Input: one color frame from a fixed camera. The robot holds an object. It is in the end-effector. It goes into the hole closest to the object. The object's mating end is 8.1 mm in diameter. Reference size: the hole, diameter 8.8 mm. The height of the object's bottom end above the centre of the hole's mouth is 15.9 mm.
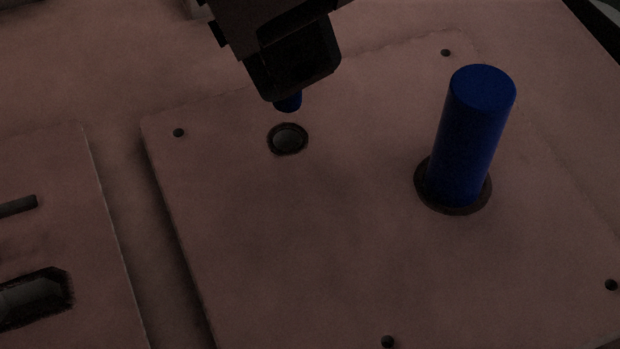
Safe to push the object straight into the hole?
Yes. It's lined up and straight, so push it straight in.
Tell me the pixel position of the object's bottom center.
(287, 102)
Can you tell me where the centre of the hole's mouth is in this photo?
(287, 139)
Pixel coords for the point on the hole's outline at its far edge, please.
(287, 127)
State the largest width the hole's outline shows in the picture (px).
30 px
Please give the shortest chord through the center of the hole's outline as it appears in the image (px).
23 px
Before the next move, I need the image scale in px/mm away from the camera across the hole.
2.7
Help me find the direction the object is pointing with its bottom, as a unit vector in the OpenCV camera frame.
[-0.02, 0.58, 0.81]
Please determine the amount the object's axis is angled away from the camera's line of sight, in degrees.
41°
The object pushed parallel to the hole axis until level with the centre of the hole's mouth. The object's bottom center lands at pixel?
(287, 138)
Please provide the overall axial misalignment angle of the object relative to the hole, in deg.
0°
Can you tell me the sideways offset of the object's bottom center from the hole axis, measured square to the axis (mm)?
0.4 mm
